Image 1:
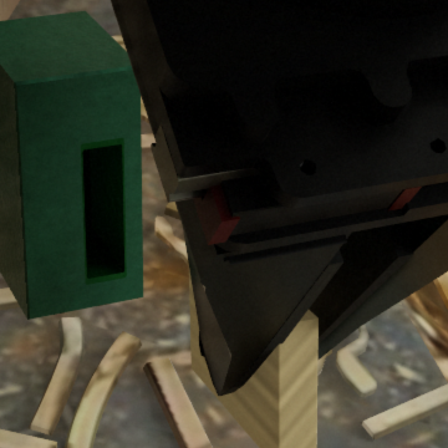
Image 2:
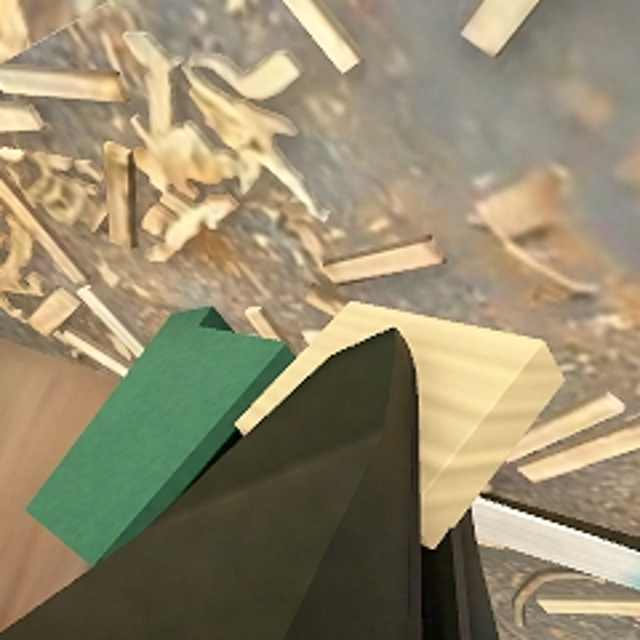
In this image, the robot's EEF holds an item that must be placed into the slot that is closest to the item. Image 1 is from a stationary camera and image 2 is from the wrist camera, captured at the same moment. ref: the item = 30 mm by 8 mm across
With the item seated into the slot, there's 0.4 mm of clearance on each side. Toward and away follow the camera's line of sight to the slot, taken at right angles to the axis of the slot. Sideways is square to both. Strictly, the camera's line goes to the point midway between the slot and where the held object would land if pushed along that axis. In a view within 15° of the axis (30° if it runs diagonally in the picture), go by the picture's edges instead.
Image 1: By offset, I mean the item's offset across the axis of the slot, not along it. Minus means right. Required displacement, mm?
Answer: 5.5 mm
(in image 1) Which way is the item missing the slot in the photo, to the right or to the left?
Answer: It's missing it to the right.
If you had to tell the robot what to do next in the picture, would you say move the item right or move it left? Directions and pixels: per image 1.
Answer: I'd say move it left.
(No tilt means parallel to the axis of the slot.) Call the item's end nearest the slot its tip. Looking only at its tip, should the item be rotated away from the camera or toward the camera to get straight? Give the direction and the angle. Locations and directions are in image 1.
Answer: Toward the camera, 4°
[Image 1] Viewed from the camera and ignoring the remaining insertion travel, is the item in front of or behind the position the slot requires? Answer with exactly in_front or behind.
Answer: behind
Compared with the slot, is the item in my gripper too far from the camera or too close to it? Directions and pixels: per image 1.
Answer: It's too far from the camera.
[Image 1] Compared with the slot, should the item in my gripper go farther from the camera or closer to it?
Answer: It should go closer to the camera.
